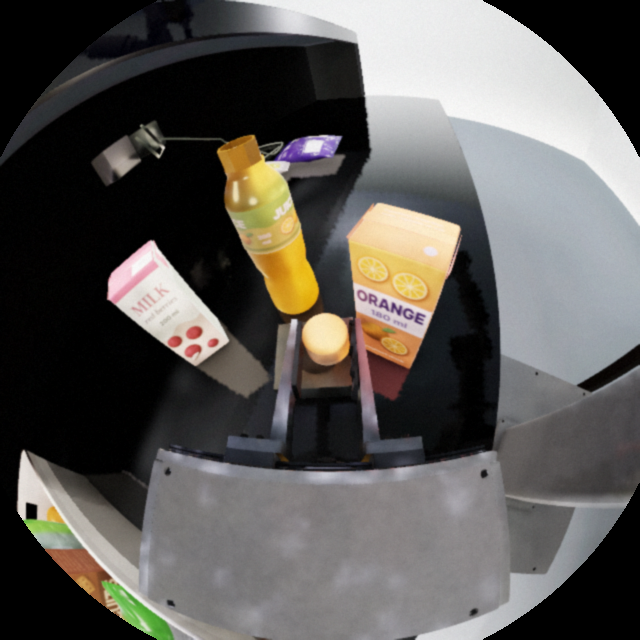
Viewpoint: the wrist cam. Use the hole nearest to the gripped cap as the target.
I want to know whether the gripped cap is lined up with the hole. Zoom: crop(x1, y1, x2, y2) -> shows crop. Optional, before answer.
crop(230, 290, 350, 410)
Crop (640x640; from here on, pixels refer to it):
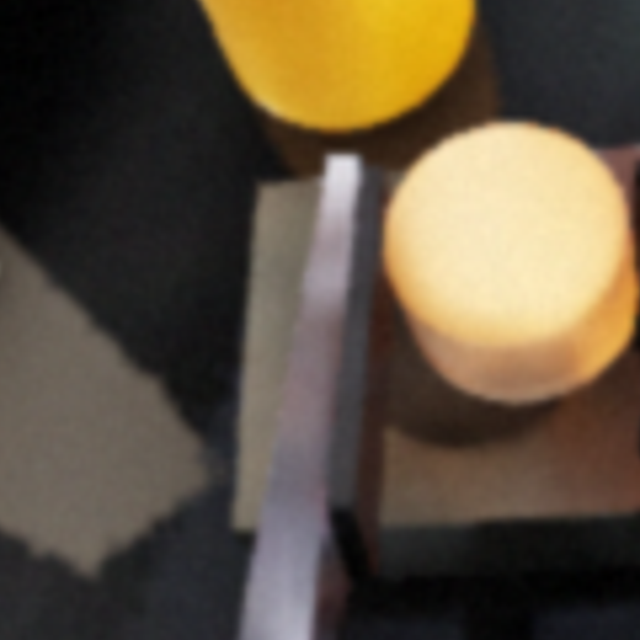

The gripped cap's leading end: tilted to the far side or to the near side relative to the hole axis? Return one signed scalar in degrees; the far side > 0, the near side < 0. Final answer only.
3

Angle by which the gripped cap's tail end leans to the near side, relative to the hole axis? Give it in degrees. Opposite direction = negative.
3

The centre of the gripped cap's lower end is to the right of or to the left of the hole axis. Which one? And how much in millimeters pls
9.5 mm right
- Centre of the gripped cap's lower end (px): (523, 290)
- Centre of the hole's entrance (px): (465, 334)
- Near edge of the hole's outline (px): (504, 440)
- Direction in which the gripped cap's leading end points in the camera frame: [0.16, 0.47, 0.87]
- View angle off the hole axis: 26 degrees
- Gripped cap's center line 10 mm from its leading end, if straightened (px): (511, 255)
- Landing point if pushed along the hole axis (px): (535, 328)
